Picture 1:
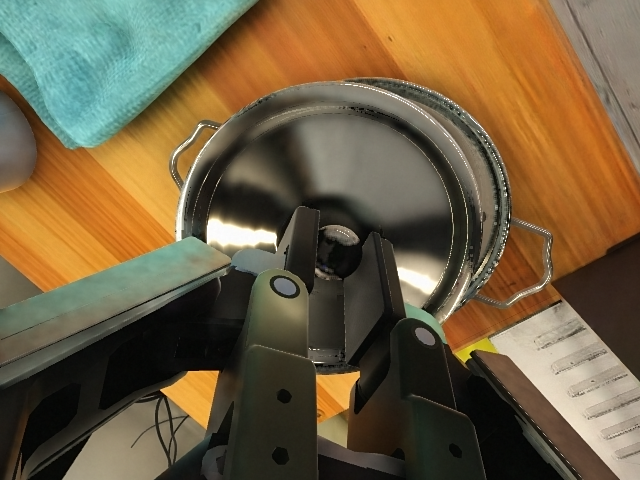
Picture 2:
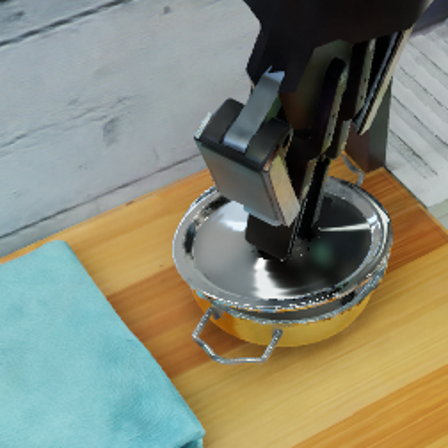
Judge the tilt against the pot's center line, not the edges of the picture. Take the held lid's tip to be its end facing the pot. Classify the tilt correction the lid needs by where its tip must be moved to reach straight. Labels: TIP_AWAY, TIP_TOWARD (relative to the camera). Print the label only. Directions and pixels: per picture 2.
TIP_AWAY
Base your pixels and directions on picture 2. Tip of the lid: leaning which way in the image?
Right
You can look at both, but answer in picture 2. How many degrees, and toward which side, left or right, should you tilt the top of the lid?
7 degrees, right
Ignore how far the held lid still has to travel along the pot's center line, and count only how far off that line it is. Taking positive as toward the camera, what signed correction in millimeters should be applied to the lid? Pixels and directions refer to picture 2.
-11 mm
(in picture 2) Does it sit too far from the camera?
No.
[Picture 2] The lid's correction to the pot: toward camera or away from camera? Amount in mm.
Away from camera, 11 mm.
